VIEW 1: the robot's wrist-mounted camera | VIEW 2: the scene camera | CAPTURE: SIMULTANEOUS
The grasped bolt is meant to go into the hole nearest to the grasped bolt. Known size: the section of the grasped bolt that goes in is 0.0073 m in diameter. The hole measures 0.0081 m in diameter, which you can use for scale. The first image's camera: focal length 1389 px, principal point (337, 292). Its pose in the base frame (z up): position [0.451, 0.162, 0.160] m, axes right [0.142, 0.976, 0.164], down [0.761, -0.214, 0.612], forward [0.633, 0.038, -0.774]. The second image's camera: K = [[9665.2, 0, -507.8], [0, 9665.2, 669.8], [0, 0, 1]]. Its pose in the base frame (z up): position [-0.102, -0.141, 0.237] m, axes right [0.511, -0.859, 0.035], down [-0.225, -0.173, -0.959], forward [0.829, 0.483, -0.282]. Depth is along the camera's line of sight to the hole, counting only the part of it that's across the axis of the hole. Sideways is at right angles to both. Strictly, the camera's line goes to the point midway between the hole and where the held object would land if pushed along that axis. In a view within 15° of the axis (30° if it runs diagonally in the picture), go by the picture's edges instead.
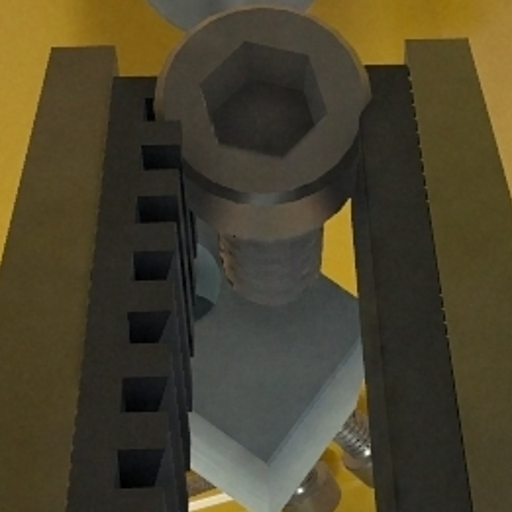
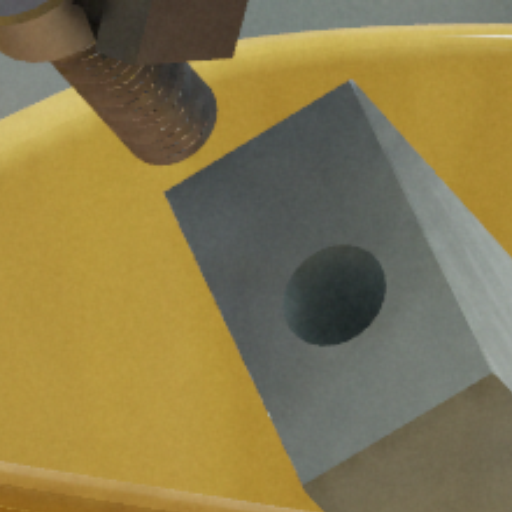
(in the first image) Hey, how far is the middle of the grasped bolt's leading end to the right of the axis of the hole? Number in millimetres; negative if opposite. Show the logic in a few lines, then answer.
Leading end at (272, 258), hole at (173, 281)
Gap along the axis ≈ 17.0 mm
Pushed straight in, it lands at (272, 320)
Its miss has a component of 93.6 px to the right
Scale that way ≈ 11.75 px/mm
Offset = 93.6 / 11.75 = 8.0 mm
So: 8.0
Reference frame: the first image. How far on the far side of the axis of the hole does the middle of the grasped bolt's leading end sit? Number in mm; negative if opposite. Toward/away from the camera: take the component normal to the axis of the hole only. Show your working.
The first image: leading end at (272, 258), hole at (173, 281)
The second image: leading end at (173, 122), hole at (334, 295)
Let g be the gap along the axis, d the offset away from the first image's camera, and s the offset to the right in the first image
s ≈ 8.0 mm
In the first image it looks 0.0 mm out along the axis: 0.3 g + 0.95 d - 0.11 s = 0.0
In the second image it looks 17.1 mm out along the axis: 0.56 g - 0.41 d + 0.72 s = 17.1
Solving: g = 17.0 mm, d = -4.4 mm
So: -4.4
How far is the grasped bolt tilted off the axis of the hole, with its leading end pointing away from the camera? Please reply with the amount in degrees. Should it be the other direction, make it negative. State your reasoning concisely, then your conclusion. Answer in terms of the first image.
If it were straight, the grasped bolt would be seen about 18° from end-on
It's seen about 17° from end-on
Its tail end leans 18 - 17 = 1° nearer to the camera, so its leading end points further from the camera
So: 1
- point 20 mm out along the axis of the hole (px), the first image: (153, 200)
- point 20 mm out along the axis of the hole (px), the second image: (227, 181)
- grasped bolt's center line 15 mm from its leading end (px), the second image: (92, 32)
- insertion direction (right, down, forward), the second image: [0.45, 0.38, 0.81]
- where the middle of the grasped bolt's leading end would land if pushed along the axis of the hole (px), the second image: (264, 220)
